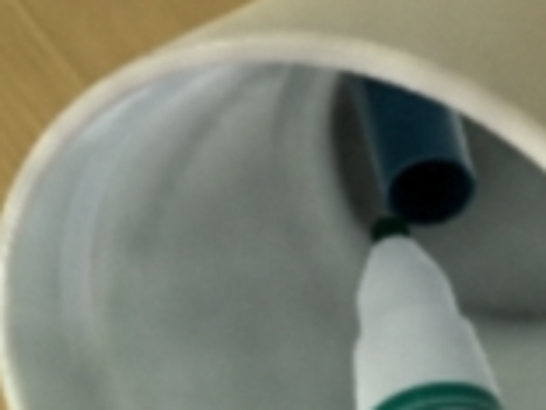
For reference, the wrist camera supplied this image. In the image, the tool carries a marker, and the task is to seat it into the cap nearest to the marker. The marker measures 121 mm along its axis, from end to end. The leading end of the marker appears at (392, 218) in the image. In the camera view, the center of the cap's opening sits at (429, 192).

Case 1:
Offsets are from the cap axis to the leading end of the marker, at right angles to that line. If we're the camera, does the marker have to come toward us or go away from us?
away from us

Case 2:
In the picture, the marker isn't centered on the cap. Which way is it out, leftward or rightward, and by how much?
Leftward, 6 mm

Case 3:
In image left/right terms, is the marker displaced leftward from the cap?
Yes

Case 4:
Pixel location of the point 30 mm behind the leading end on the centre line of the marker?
(428, 382)

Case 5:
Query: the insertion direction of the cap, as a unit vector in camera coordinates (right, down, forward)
[-0.14, -0.72, 0.68]

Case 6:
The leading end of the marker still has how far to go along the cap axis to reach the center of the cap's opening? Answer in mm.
14 mm

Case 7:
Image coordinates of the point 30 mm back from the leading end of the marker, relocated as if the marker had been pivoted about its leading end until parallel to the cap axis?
(427, 381)

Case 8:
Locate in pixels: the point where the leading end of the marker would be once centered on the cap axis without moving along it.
(445, 251)

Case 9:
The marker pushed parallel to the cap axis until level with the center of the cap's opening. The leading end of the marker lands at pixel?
(378, 159)
